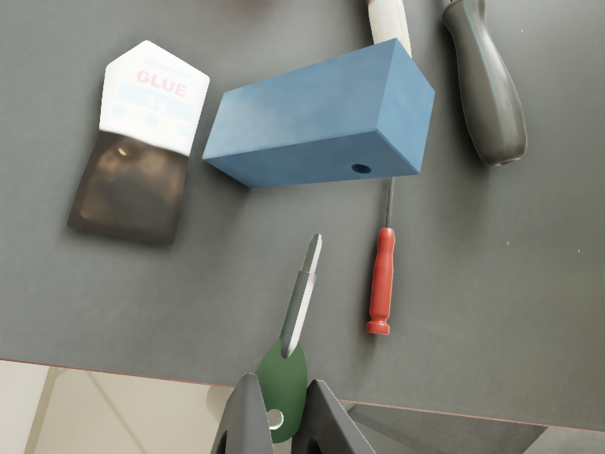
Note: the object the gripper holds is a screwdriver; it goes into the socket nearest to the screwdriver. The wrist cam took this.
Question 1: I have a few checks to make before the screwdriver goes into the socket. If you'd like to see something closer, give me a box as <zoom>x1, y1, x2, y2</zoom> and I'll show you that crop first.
<zoom>140, 110, 390, 360</zoom>
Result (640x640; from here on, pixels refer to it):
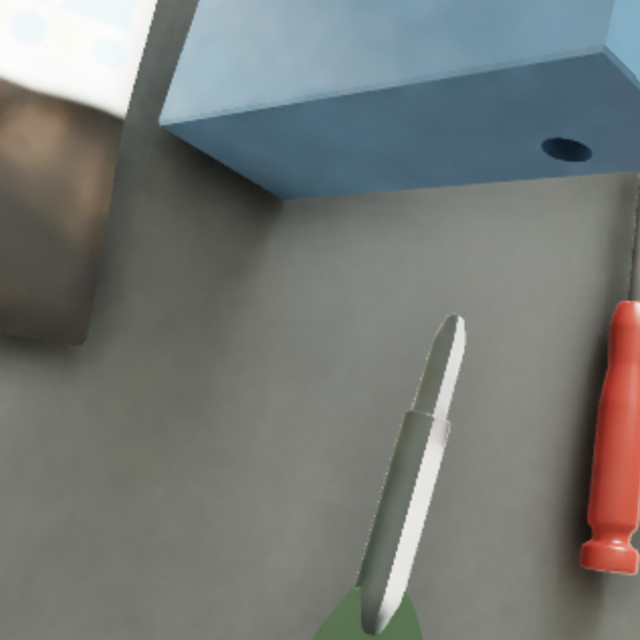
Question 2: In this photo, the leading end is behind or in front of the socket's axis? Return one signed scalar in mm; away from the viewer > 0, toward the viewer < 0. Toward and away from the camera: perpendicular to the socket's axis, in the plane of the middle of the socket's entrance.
+1.6
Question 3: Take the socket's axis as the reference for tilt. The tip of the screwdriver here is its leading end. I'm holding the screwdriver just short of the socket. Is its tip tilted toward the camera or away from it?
Toward the camera.
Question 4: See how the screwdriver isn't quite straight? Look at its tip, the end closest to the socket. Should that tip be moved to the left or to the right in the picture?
Left
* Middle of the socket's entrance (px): (566, 150)
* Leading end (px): (456, 315)
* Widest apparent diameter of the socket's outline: 52 px
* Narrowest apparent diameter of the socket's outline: 22 px
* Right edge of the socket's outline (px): (592, 156)
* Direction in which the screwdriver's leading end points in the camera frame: [0.28, -0.94, 0.20]
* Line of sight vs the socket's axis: 65 degrees
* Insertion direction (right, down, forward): [0.24, -0.93, 0.27]
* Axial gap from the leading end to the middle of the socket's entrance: 23.6 mm
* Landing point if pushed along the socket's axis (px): (500, 140)
